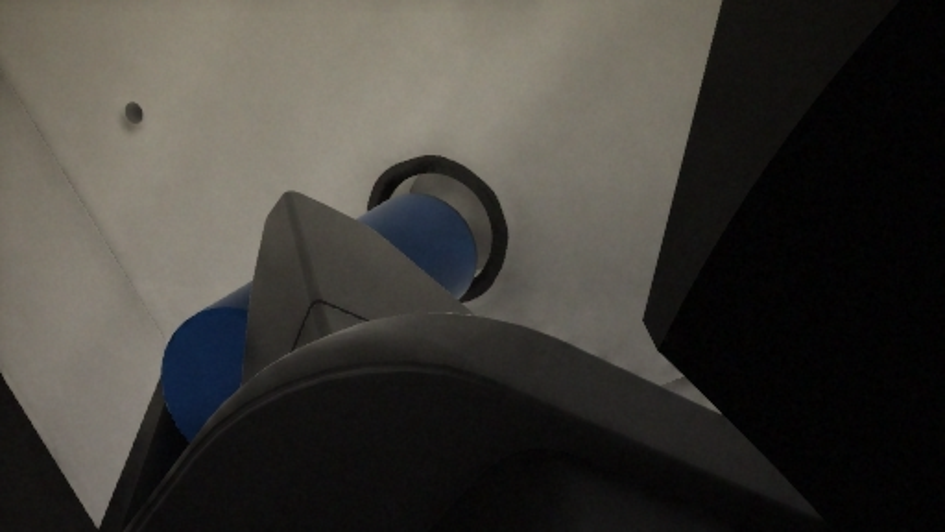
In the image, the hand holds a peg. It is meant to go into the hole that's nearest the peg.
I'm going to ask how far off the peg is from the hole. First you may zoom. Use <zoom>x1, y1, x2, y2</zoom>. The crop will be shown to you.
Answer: <zoom>300, 10, 620, 330</zoom>
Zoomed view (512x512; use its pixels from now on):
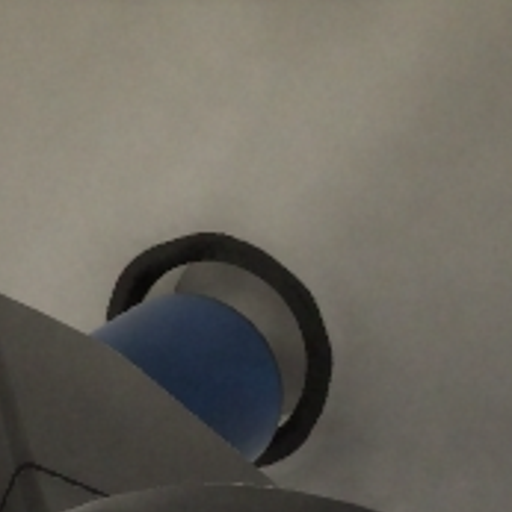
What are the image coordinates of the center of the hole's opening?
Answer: (217, 354)
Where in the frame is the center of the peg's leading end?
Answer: (191, 386)
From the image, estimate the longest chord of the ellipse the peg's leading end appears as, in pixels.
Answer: 195 px
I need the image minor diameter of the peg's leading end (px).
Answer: 176 px
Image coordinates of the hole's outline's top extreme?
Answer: (216, 260)
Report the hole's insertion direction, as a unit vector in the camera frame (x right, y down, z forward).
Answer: [0.38, -0.31, 0.87]
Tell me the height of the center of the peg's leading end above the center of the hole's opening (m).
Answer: 0.0130 m
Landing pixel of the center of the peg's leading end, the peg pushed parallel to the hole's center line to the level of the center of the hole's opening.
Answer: (254, 342)
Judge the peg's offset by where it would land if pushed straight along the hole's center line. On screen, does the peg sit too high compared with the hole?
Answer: Yes
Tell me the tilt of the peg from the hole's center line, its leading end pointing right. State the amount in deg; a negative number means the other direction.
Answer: -6
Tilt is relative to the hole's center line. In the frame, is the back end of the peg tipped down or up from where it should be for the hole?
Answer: up
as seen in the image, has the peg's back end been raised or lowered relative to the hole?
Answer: it's been raised.
